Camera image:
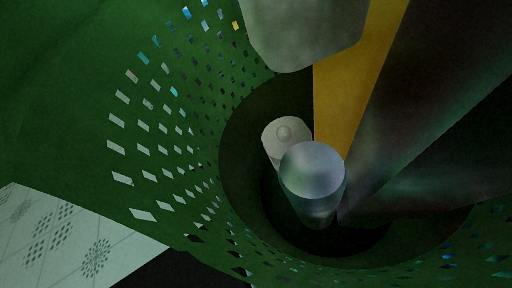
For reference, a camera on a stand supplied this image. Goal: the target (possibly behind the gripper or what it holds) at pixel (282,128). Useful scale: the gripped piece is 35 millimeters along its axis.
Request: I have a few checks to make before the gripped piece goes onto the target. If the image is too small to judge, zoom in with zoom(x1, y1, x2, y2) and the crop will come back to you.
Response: zoom(210, 0, 420, 210)
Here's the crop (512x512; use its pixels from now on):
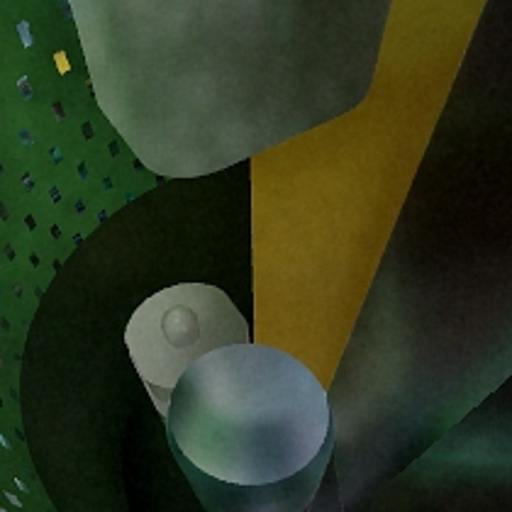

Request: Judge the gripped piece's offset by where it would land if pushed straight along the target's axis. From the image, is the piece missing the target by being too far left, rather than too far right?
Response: No

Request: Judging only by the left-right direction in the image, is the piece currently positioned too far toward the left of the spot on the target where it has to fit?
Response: No

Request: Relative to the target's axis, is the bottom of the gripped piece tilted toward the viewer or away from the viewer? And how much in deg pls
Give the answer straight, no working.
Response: 0.4° away

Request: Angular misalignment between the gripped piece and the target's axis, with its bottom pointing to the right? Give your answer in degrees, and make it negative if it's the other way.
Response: -2.2

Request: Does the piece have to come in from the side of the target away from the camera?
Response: Yes

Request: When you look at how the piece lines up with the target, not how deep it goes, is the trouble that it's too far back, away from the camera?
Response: Yes

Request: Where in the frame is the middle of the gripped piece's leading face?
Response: (217,90)

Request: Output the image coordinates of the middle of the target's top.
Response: (176,313)

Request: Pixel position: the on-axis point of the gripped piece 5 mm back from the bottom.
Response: (214,28)

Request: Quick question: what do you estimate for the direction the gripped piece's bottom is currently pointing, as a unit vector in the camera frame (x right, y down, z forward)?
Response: [0.26, 0.51, 0.82]

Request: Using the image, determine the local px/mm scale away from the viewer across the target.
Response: 5.1

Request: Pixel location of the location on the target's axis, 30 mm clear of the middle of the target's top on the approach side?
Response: (123,135)

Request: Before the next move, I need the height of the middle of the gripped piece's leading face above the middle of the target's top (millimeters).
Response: 30.8

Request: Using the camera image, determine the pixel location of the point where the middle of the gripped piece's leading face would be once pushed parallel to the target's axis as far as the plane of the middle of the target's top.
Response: (236,295)

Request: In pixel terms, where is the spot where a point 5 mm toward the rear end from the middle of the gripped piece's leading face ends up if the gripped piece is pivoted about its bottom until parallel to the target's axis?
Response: (211,29)
